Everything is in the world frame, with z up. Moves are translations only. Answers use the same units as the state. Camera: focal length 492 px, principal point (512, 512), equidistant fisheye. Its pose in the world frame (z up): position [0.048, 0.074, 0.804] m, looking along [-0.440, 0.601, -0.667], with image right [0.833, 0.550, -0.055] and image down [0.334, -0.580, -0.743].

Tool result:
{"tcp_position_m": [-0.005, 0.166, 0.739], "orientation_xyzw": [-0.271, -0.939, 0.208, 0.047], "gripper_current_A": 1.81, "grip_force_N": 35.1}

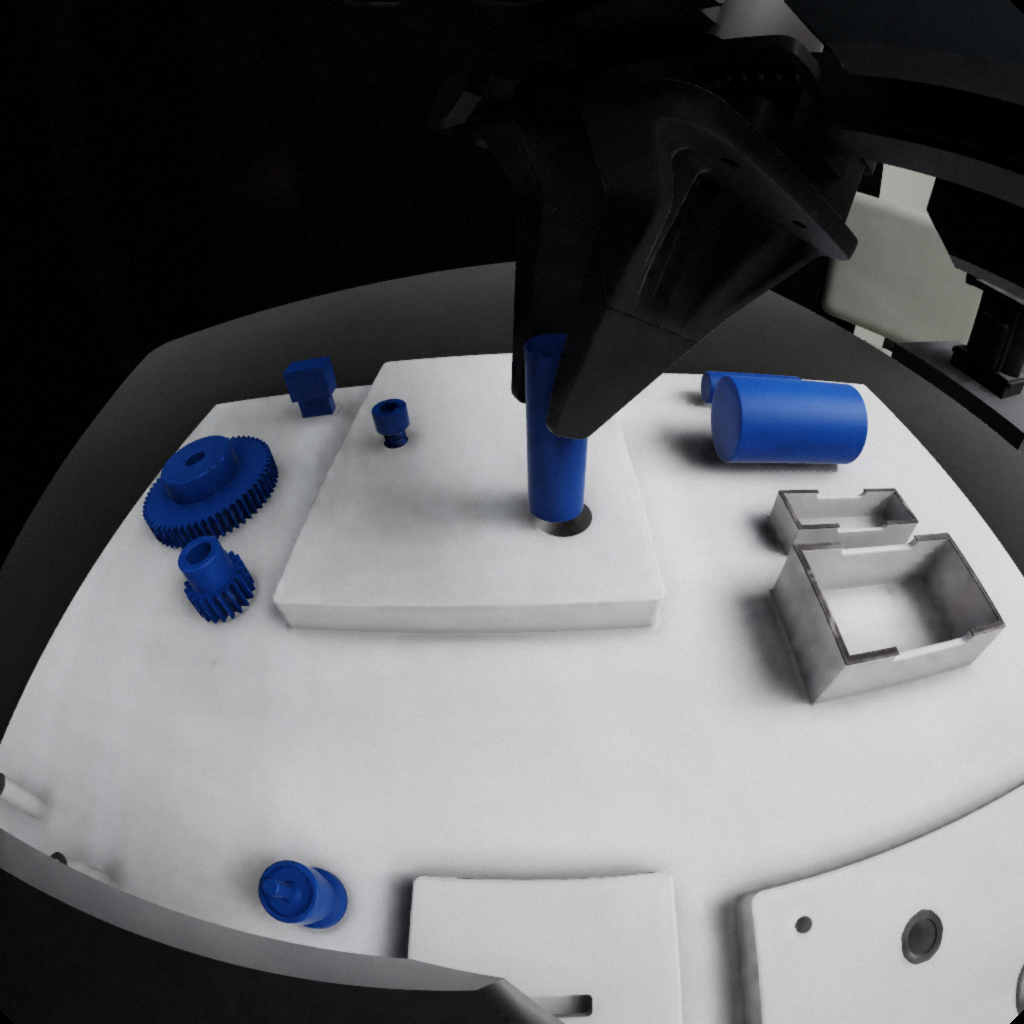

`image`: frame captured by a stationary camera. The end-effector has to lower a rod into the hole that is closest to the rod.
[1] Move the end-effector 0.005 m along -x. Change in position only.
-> [-0.005, 0.000, 0.000]
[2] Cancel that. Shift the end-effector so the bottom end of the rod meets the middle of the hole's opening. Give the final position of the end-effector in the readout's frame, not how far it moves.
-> [-0.002, 0.165, 0.737]
